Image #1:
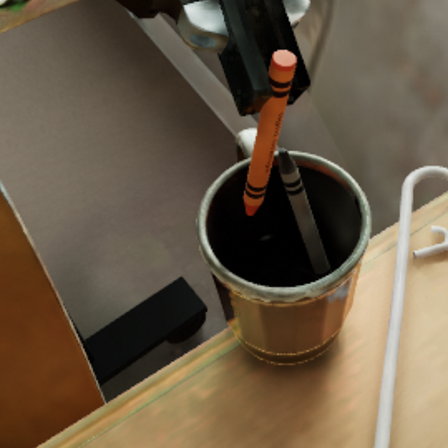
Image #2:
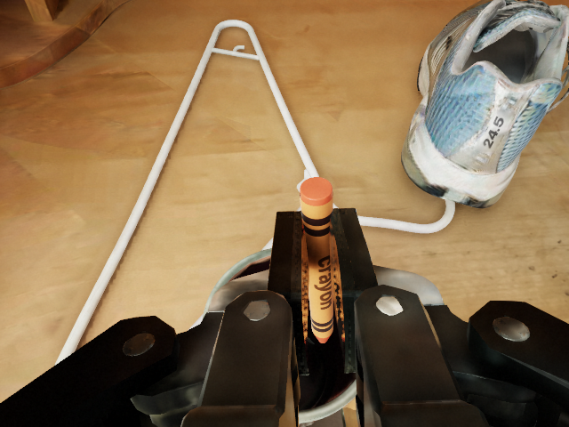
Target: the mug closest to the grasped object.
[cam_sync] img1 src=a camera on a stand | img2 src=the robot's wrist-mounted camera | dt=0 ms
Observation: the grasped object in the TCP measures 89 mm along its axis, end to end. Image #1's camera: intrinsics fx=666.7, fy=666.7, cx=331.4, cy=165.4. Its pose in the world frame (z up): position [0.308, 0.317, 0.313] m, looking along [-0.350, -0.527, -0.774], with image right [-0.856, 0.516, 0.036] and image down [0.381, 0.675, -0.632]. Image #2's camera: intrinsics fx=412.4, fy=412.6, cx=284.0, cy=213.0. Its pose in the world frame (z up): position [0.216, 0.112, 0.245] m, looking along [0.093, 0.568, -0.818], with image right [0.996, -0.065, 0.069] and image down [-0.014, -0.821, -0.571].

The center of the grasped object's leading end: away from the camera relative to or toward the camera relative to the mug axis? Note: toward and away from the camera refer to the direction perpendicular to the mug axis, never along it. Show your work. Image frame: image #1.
Image #1: lower end at [250, 213], mug at [284, 216]
Image #2: lower end at [323, 339], mug at [292, 322]
Let g be the gap along the axis, d the offset away from image #1's camera, and s the offset to the right in image #1
s ≈ -14.1 mm
In image #1 it looks 1.9 mm out along the axis: 0.57 g + 0.82 d + 0.04 s = 1.9
In image #2 it looks -3.4 mm out along the axis: 0.35 g - 0.93 d + 0.12 s = -3.4
Solving: g = 1.1 mm, d = 2.2 mm
Final answer: Away
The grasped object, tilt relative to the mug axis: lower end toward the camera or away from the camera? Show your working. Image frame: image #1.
Lower end at [250, 213]
50 mm back along its center line: [267, 136]
If it were straight, that would be at [242, 133]
The difference has a component of 3.0 px toward the camera
At about 2.04 px/mm, that's 3.0 / 2.04 = 1.5 mm
Its top leans asin(1.5 / 50) = 2° that way, so its lower end points away from the camera
Final answer: Away
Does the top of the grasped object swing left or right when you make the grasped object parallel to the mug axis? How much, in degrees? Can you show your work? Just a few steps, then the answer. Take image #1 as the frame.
Lower end at [250, 213]
50 mm back along its center line: [267, 136]
If it were straight, that would be at [242, 133]
The difference has a component of 24.7 px right
At about 2.76 px/mm, that's 24.7 / 2.76 = 8.9 mm
Its top leans asin(8.9 / 50) = 10° that way, so its lower end points left
Final answer: Left, 10°
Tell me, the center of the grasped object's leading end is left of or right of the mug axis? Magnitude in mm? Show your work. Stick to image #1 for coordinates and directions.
Lower end at [250, 213], mug at [284, 216]
Gap along the axis ≈ 1.0 mm
Pushed straight in, it lands at [250, 214]
Its miss has a component of 33.5 px left
Scale that way ≈ 2.37 px/mm
Offset = 33.5 / 2.37 = 14.1 mm
Final answer: Left, 14.1 mm
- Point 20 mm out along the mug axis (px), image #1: [283, 187]
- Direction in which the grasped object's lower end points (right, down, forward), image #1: [-0.22, 0.61, 0.76]
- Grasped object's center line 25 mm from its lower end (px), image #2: [321, 311]
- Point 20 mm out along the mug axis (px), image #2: [296, 304]
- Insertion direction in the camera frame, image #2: [-0.07, 0.57, 0.82]
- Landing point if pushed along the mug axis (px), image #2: [322, 340]
